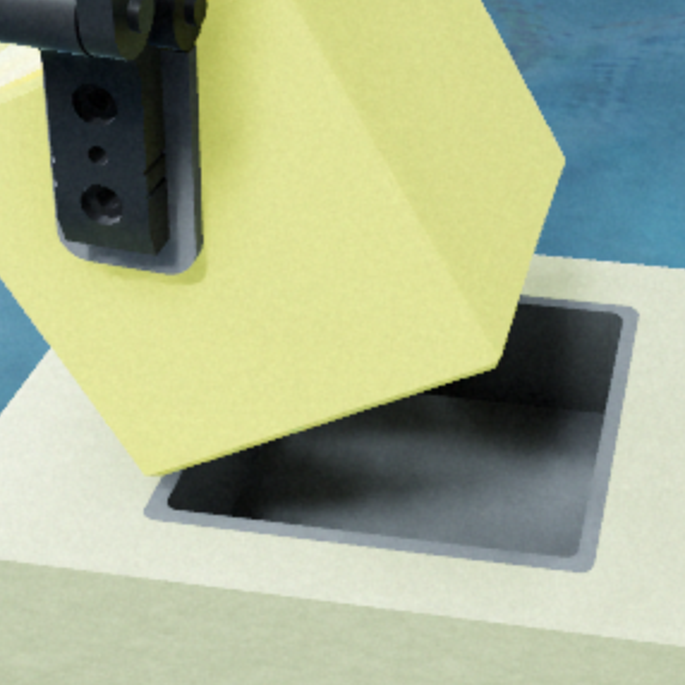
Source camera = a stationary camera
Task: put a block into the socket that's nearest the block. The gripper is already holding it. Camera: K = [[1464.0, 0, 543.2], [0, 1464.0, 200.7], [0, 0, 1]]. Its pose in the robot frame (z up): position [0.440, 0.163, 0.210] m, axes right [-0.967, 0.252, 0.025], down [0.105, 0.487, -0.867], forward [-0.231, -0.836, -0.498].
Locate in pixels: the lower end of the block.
[373, 312]
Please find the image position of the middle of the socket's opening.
[415, 401]
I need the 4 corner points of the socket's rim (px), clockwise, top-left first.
[286, 279], [623, 313], [581, 559], [160, 508]
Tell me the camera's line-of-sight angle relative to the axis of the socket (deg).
52
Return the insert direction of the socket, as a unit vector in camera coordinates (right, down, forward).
[-0.02, 0.87, 0.50]
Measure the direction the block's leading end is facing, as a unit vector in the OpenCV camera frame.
[0.43, 0.82, 0.37]
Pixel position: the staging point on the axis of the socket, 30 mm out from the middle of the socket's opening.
[412, 267]
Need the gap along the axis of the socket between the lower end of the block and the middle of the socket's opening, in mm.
18.7
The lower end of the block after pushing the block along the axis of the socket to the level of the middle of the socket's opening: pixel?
[376, 394]
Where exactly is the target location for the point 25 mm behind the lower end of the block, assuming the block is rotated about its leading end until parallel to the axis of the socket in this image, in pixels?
[368, 194]
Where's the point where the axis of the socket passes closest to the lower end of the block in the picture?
[413, 319]
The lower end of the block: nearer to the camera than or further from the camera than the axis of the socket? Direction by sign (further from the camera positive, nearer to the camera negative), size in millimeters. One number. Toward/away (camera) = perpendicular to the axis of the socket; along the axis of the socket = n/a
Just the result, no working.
2.6
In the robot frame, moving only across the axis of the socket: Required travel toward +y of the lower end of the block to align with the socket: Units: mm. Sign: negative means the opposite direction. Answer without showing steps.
3.7
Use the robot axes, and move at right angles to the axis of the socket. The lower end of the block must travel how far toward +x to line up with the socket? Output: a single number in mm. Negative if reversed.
-6.7
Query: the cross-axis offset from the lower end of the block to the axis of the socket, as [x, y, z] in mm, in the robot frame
[-6.7, 3.7, 0.0]
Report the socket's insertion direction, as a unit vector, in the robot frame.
[0.00, 0.00, -1.00]
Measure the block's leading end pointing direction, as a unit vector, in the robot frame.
[-0.42, 0.20, -0.89]
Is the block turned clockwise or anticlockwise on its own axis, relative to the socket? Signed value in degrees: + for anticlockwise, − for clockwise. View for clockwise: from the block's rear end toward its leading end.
0
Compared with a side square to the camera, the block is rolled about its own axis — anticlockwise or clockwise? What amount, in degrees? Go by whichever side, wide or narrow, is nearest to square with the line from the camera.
29° clockwise
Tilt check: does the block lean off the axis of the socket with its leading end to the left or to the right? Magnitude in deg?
26° right
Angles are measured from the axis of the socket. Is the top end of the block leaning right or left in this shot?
Left.
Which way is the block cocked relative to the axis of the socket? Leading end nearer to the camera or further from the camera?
Nearer
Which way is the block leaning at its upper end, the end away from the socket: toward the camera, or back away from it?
Back away from it
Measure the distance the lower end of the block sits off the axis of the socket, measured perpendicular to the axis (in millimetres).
7.7
